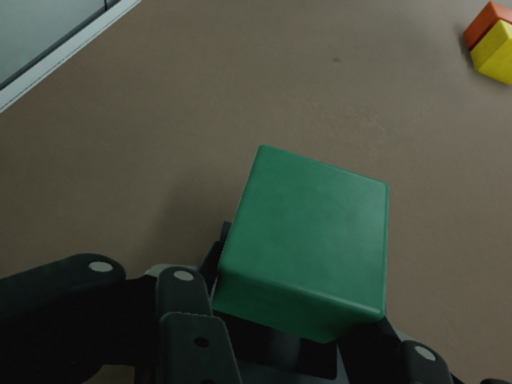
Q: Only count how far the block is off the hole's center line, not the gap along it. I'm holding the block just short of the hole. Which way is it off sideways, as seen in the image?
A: Left.
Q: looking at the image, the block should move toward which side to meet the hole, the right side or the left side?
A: the right side
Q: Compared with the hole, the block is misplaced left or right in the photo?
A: Left
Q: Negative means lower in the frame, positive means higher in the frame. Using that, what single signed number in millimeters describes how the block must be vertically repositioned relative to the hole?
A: -13 mm
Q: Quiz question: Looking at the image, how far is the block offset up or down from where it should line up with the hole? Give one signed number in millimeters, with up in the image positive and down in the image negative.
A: +13 mm
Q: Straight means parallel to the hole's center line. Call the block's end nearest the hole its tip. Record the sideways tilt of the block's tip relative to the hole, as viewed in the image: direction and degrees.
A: Right, 6°
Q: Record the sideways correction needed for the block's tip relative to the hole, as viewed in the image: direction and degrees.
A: Left, 6°
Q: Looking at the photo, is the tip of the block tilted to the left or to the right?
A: To the right.
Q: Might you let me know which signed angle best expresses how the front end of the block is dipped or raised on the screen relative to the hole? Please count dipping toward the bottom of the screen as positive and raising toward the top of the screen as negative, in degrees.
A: -2°
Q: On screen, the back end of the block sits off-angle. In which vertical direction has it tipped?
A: Down
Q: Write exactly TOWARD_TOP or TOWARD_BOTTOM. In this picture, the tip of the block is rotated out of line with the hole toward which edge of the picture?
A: TOWARD_TOP
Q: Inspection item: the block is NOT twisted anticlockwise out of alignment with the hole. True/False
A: True
